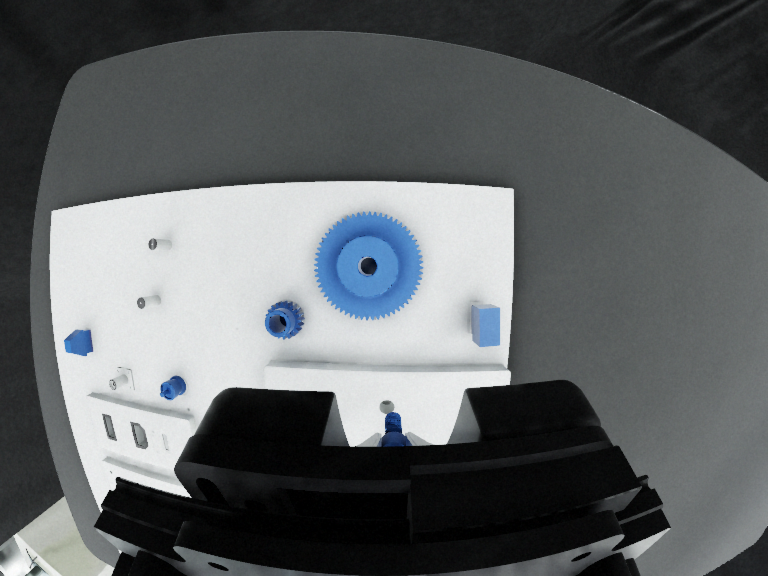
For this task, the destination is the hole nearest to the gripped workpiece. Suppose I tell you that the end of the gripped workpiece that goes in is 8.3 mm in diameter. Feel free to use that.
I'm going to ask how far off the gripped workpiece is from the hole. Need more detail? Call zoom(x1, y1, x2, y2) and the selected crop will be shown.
zoom(350, 370, 450, 470)
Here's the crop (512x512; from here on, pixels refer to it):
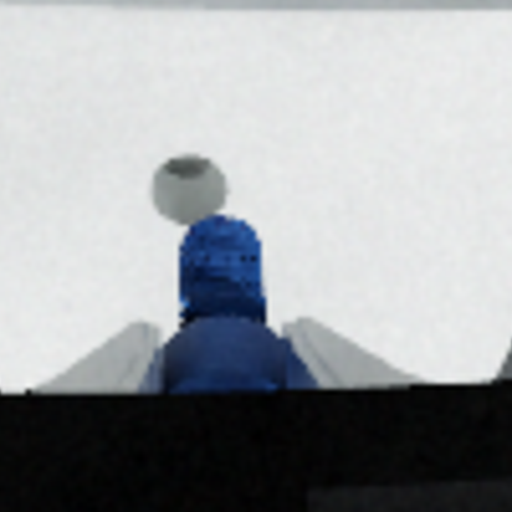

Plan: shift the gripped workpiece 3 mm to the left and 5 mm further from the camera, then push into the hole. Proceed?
No. Tilt the gripped workpiece's rear end 9 degrees nearer to the camera, pivoting on its leading end. Then make that move, and guide it straight in.
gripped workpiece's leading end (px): (219,244)
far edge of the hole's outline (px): (189,225)
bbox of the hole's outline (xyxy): [150, 155, 227, 225]
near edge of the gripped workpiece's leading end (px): (219,211)
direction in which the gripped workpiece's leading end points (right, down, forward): [0.00, -0.23, 0.97]
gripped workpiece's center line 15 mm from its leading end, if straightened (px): (222,312)
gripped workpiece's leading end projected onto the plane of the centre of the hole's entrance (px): (215,147)
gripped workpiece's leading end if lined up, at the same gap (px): (189,292)
